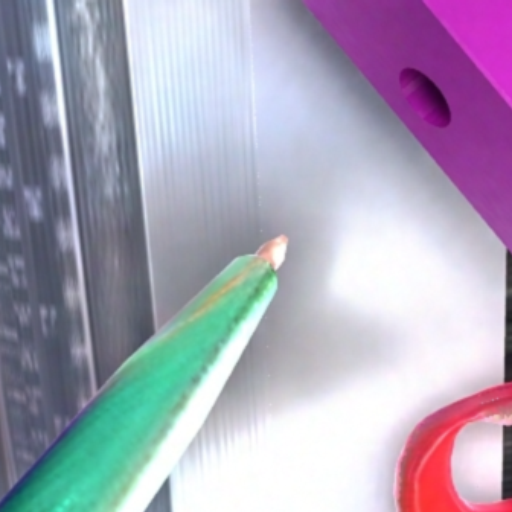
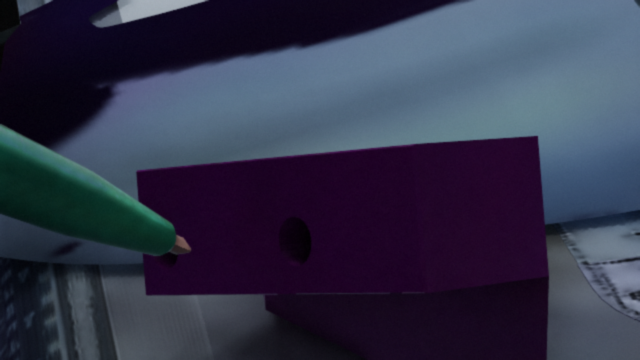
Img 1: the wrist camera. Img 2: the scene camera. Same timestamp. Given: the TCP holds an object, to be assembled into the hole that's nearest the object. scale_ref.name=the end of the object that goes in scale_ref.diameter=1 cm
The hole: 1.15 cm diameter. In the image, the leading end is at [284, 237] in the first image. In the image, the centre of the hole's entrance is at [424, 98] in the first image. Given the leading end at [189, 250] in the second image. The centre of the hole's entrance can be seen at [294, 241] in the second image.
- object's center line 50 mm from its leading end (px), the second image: [26, 180]

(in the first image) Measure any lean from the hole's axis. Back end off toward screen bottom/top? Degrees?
Toward screen bottom, 9.6°

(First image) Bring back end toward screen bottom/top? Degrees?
Toward screen top, 9.6°
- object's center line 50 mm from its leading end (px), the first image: [109, 463]

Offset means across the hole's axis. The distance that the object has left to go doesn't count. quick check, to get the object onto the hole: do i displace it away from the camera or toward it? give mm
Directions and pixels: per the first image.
away from the camera, 1 mm

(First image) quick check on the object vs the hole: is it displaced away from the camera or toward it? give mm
toward the camera, 1 mm
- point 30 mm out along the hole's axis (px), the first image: [285, 213]

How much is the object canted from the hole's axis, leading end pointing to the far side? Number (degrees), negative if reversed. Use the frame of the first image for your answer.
21.2
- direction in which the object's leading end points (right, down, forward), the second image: [0.60, 0.30, 0.74]
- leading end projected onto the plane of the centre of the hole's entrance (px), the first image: [437, 110]

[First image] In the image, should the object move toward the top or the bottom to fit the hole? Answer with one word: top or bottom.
top

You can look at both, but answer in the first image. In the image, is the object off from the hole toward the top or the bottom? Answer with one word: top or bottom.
bottom
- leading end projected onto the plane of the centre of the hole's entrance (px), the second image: [302, 238]
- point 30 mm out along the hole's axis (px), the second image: [192, 252]
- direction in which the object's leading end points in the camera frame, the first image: [0.55, -0.70, 0.46]

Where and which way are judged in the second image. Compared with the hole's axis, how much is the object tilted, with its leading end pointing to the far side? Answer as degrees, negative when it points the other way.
11.7

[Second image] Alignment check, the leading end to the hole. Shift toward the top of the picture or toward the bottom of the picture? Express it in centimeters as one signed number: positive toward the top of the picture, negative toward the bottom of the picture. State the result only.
-0.1
